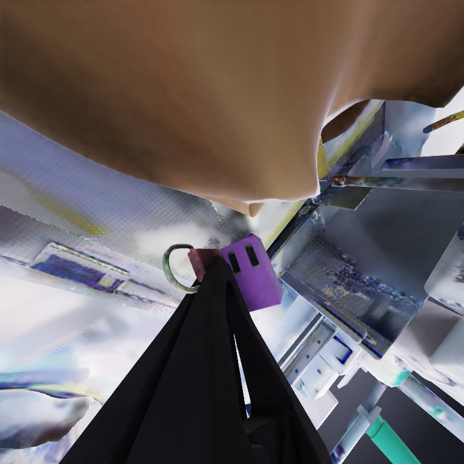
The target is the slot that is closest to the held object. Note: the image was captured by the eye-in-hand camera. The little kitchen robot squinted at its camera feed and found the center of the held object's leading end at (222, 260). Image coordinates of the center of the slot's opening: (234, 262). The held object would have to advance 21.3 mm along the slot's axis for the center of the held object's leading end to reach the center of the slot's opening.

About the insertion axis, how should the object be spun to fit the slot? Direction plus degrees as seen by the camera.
CW 7°

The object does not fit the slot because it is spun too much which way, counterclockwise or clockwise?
counterclockwise

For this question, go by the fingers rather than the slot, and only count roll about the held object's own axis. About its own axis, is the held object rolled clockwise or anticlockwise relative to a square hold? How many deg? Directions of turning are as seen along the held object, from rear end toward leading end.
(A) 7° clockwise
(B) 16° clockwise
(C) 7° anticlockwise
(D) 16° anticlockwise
C

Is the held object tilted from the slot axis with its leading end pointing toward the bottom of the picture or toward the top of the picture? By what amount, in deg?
1° up
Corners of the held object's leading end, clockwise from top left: (214, 251), (220, 248), (230, 269), (224, 272)
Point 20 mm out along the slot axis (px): (223, 264)
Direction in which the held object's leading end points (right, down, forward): [0.39, 0.10, 0.92]
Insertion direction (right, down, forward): [0.39, 0.13, 0.91]
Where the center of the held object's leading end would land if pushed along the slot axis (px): (233, 258)
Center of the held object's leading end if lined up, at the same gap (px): (222, 264)
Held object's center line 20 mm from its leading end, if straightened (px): (205, 262)
